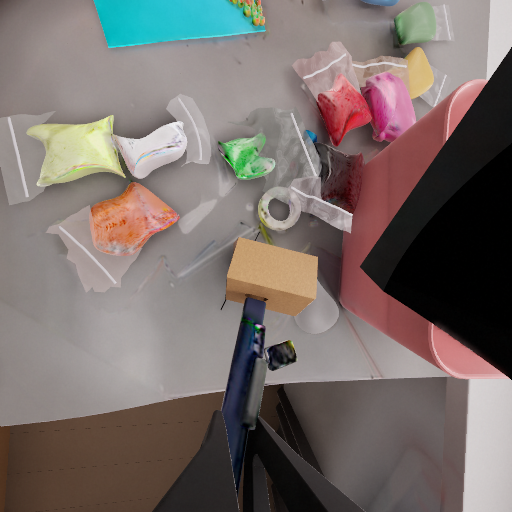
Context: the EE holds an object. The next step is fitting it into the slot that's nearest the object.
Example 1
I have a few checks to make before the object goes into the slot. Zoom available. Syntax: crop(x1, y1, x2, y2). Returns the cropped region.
crop(180, 270, 320, 410)
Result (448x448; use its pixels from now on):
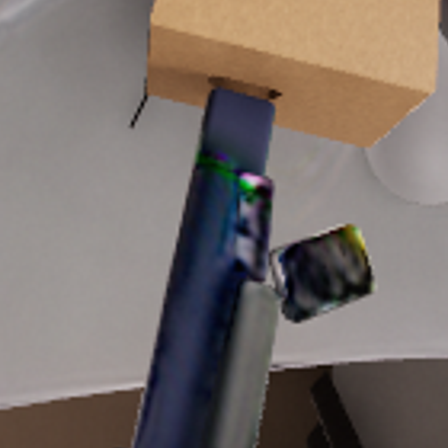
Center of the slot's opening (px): (244, 88)
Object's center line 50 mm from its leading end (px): (184, 378)
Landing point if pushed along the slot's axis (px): (245, 82)
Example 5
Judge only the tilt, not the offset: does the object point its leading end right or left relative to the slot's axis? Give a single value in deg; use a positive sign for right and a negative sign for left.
0
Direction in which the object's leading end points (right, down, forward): [0.19, -0.79, 0.58]
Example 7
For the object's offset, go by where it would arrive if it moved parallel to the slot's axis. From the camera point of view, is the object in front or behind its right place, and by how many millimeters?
In front, 3 mm
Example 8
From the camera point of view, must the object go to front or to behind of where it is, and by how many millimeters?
To behind, 3 mm
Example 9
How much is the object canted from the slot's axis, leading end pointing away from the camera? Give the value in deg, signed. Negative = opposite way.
3
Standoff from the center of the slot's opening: 3 mm
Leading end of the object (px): (243, 96)
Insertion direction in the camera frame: [0.19, -0.82, 0.54]
